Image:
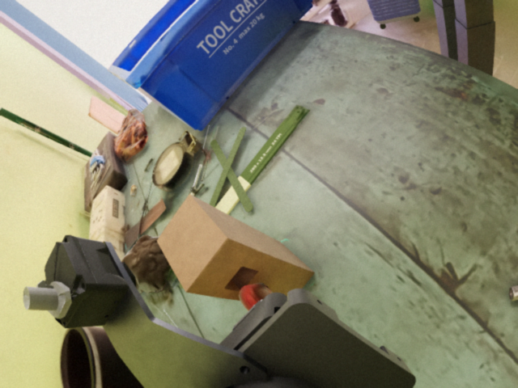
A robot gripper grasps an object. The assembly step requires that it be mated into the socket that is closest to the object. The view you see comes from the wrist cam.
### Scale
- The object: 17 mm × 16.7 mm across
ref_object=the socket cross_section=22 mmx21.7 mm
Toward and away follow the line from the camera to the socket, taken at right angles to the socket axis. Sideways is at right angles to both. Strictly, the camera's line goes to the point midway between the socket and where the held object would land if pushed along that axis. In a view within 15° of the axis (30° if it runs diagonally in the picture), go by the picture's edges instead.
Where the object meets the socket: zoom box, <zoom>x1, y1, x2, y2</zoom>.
<zoom>190, 230, 290, 330</zoom>
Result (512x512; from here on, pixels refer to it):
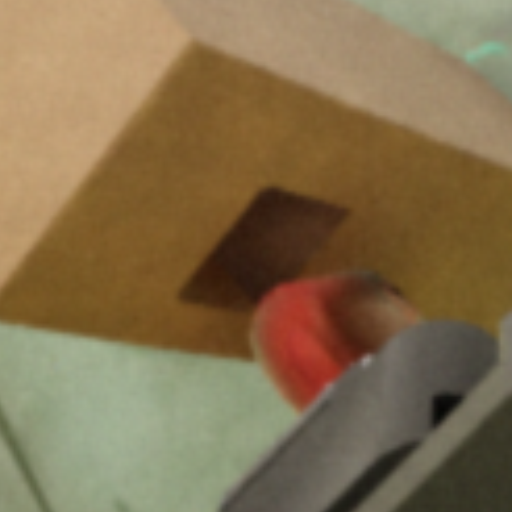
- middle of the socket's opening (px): (264, 254)
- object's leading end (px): (294, 293)
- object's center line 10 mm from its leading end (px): (336, 341)
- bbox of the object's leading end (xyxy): [240, 263, 344, 323]
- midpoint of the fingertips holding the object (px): (441, 455)
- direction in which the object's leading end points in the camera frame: [-0.63, -0.55, 0.55]
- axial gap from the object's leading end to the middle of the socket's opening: 4.4 mm
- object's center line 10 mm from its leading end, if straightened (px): (333, 339)
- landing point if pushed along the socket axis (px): (277, 273)
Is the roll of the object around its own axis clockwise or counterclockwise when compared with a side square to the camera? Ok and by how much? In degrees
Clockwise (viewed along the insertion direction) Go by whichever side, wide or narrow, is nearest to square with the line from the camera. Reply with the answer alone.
34 deg counterclockwise
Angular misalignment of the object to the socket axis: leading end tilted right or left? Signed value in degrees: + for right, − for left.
-1
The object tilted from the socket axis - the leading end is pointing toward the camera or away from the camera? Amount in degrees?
9 deg toward
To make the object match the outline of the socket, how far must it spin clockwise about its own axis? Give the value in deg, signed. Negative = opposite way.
12
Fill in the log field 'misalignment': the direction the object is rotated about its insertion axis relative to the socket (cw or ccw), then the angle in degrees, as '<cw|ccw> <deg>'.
ccw 12
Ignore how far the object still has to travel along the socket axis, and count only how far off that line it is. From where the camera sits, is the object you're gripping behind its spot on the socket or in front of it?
Behind
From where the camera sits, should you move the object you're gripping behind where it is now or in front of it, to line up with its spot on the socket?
In front
